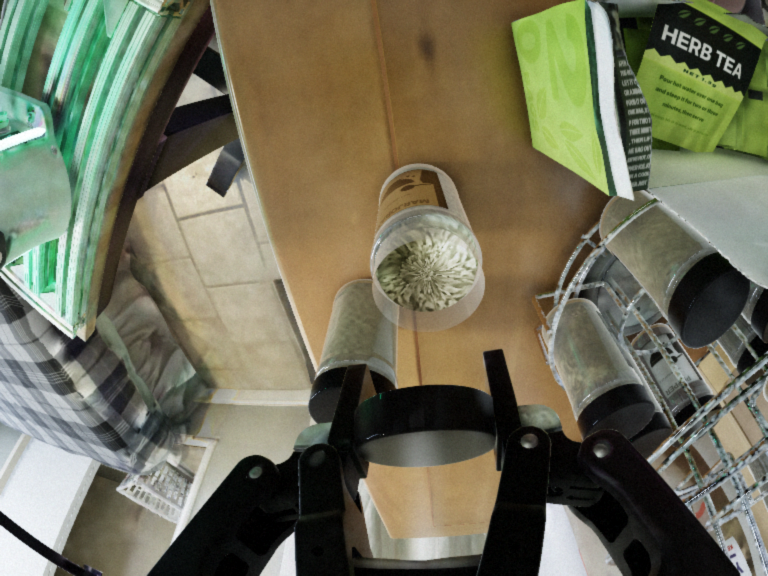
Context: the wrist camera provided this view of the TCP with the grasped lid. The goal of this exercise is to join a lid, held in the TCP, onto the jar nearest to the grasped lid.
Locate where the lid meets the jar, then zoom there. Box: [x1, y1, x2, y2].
[290, 70, 690, 470]
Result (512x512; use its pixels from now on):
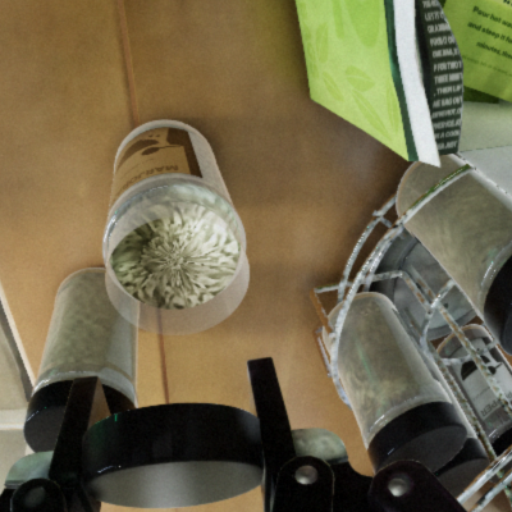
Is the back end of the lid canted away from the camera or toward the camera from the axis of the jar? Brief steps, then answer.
If it were straight, the lid would be seen about 55° from end-on
It's seen about 69° from end-on
Its back end leans 69 - 55 = 14° away from the camera, so its leading end points toward the camera
Final answer: away
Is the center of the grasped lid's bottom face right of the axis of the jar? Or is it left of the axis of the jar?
left
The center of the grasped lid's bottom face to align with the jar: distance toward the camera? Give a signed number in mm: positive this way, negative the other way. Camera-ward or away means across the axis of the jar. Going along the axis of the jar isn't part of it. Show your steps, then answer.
Leading end at (172, 440), jar at (175, 259)
Gap along the axis ≈ 46.8 mm
Pushed straight on, it lands at (166, 320)
Its miss has a component of 59.2 px away from the camera
Scale that way ≈ 2.63 px/mm
Offset = 59.2 / 2.63 = 22.5 mm
Final answer: 22.5
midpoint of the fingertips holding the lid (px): (176, 389)
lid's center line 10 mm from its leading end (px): (175, 478)
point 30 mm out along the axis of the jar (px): (182, 327)
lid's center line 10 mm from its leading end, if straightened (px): (174, 474)
